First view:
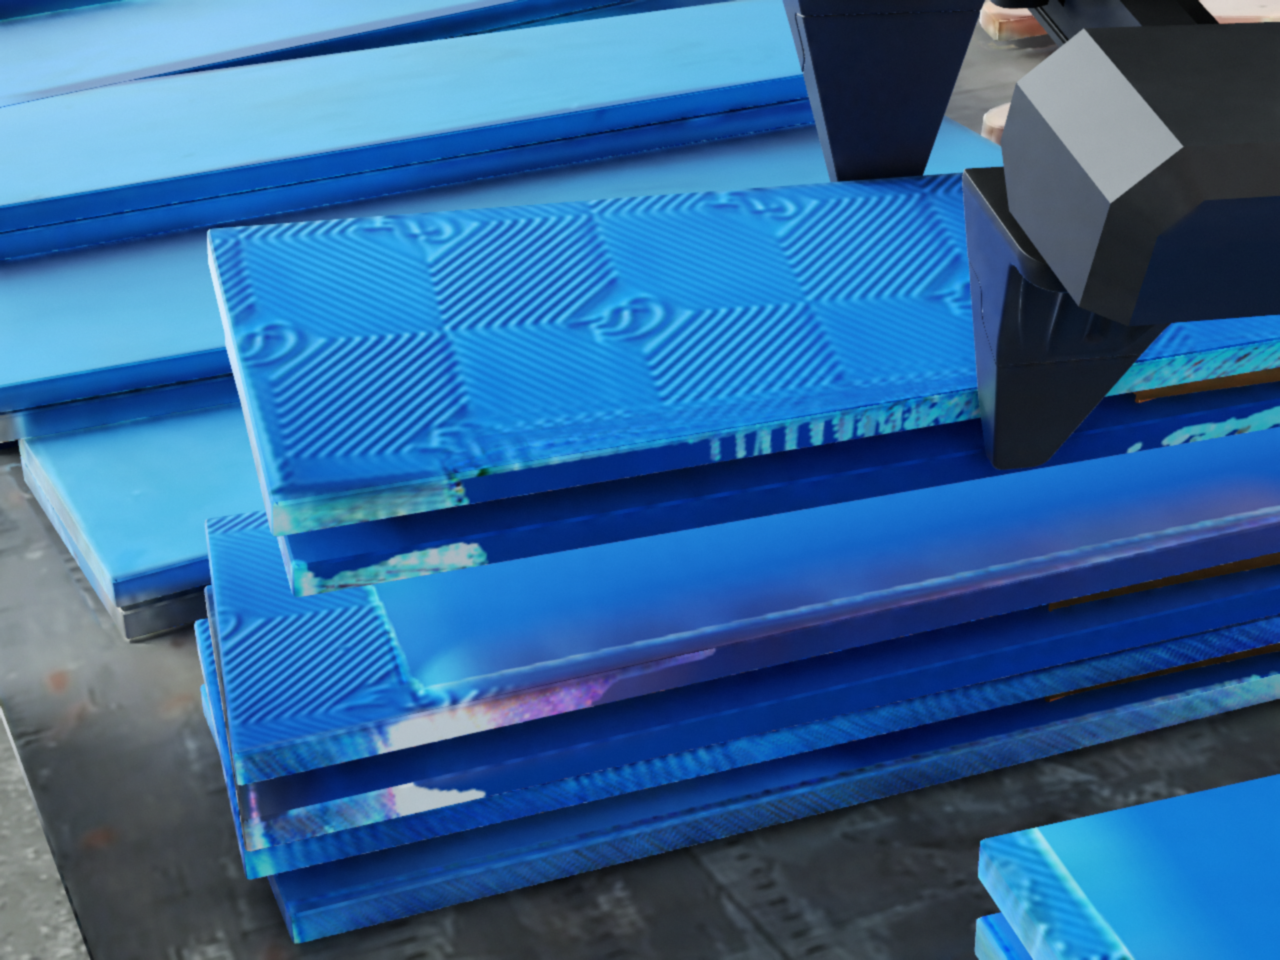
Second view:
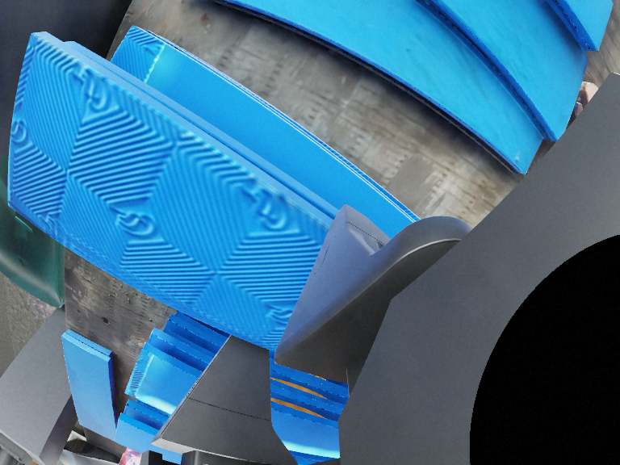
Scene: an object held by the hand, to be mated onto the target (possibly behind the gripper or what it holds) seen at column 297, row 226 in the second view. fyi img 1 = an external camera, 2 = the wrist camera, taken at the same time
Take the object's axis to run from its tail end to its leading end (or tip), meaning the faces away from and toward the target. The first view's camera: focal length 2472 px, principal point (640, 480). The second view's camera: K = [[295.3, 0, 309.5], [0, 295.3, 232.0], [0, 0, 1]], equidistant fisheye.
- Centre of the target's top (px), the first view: (913, 512)
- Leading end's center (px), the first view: (986, 378)
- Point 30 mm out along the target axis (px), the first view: (919, 384)
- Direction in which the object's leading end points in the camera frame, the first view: [-0.08, 0.78, 0.63]
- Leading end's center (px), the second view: (309, 279)
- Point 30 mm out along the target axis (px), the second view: (297, 253)
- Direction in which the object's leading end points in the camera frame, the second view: [0.02, -0.56, 0.83]
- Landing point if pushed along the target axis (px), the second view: (308, 246)
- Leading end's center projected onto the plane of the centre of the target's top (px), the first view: (977, 518)

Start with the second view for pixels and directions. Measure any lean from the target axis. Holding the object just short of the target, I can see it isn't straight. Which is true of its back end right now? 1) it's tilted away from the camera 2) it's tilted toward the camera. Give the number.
1

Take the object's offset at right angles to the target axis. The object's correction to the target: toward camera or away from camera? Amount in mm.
Toward camera, 12.0 mm.

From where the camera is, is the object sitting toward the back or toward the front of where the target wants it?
back

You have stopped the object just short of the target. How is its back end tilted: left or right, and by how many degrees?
Left, 3°

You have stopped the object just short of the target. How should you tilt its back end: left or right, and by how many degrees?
Right, 3°

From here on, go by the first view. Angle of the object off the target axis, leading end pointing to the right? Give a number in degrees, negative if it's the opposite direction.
-6
